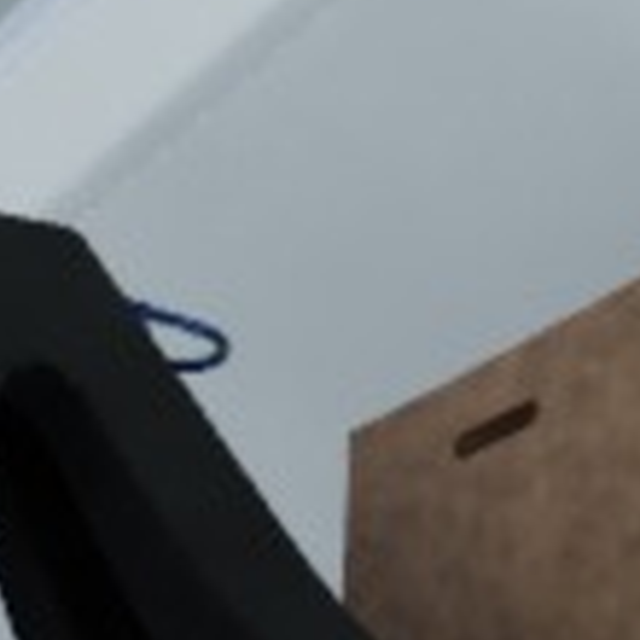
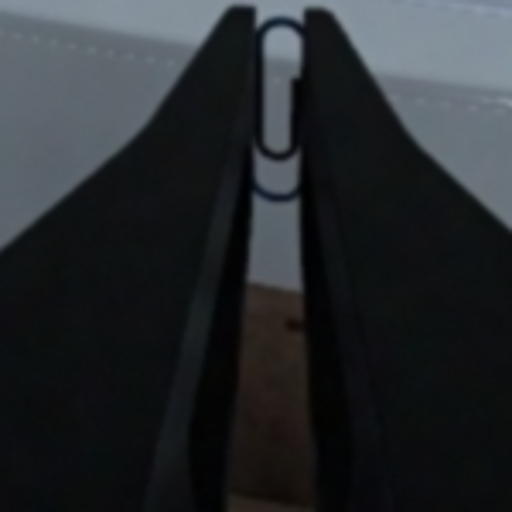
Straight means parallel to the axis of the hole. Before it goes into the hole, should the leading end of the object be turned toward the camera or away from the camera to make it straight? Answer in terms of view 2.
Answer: toward
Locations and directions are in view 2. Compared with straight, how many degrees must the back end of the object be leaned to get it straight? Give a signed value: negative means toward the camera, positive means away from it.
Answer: +3.1°
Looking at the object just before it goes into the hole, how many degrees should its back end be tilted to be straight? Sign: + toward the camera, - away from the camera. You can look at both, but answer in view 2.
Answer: -3.1°
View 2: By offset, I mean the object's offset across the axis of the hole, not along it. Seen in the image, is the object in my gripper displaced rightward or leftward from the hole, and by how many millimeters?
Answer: Leftward, 9.9 mm
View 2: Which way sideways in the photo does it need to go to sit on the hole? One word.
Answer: right
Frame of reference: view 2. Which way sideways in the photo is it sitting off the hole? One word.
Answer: left
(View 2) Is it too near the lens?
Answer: No
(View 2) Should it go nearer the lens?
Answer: Yes
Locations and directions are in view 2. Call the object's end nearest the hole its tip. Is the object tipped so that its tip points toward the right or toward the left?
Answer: Its tip points toward the right.
